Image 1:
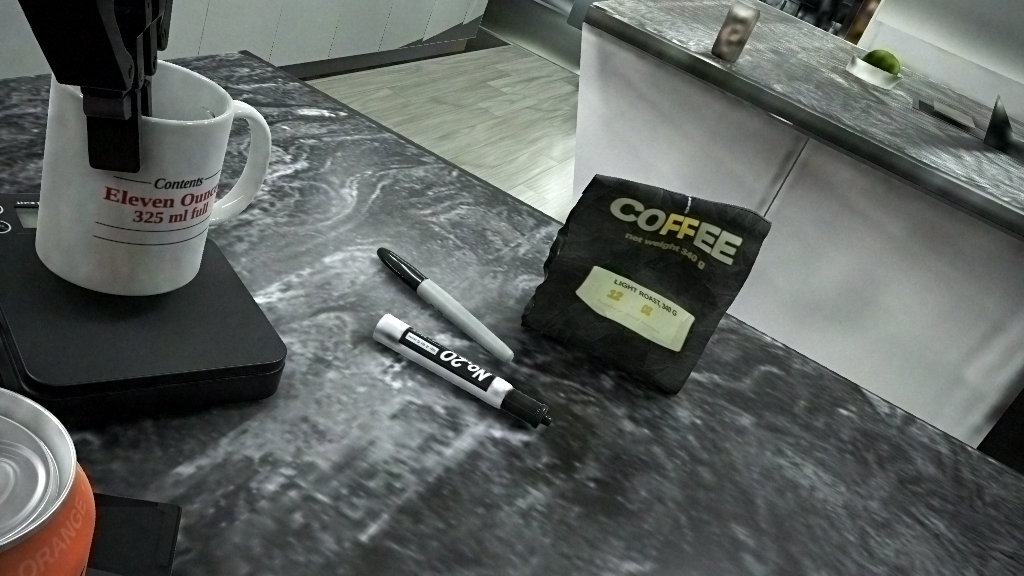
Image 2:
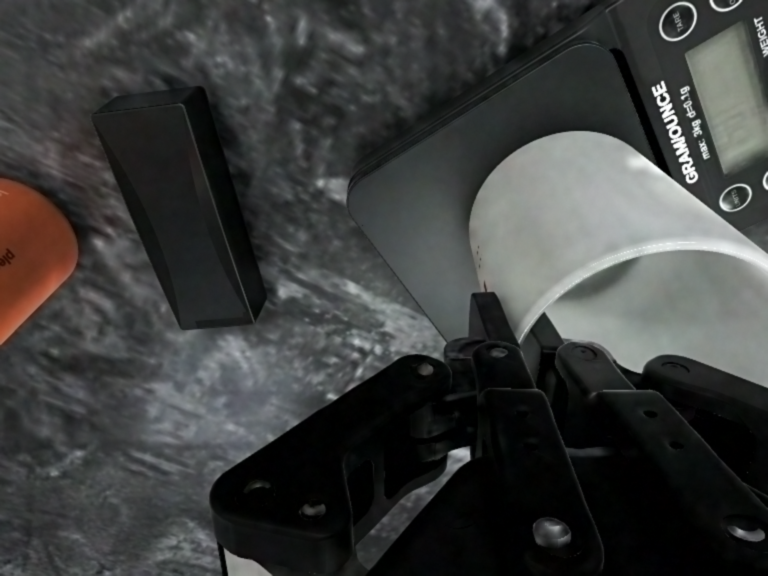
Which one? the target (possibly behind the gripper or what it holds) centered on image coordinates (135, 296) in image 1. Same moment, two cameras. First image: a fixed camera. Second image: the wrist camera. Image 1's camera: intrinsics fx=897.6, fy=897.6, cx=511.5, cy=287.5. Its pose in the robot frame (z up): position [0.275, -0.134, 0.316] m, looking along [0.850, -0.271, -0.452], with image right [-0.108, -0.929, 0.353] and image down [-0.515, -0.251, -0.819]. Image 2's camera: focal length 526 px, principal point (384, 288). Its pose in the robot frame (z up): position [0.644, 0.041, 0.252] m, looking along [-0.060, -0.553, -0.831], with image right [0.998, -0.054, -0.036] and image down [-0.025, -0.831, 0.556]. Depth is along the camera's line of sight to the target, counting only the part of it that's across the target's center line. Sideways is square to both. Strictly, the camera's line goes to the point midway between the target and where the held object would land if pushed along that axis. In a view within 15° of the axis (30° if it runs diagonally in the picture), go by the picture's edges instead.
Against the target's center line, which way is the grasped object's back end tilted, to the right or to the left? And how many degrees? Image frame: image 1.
1° left
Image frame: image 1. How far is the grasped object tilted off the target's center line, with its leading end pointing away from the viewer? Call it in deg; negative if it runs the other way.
-1
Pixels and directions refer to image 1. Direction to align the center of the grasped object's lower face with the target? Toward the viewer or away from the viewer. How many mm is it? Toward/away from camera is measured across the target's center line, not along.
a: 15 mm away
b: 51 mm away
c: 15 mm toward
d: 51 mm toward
c
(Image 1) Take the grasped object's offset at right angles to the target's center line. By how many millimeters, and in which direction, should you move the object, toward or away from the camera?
15 mm toward the camera
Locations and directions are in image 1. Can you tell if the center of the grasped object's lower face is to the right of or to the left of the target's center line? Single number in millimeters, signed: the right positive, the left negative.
-11
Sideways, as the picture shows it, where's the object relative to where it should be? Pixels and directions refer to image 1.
Too far left
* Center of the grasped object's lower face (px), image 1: (120, 255)
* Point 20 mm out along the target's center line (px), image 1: (141, 265)
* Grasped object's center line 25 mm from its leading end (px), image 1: (127, 213)
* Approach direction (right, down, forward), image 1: [-0.35, 0.82, 0.45]
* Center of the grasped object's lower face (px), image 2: (560, 221)
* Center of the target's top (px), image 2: (521, 233)
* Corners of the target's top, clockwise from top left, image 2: (332, 195), (603, 24), (700, 269), (467, 372)
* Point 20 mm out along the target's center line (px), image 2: (529, 254)
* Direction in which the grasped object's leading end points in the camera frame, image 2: [0.02, -0.54, 0.84]
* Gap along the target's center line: 15 mm
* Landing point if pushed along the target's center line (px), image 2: (552, 207)
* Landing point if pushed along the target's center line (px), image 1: (115, 278)
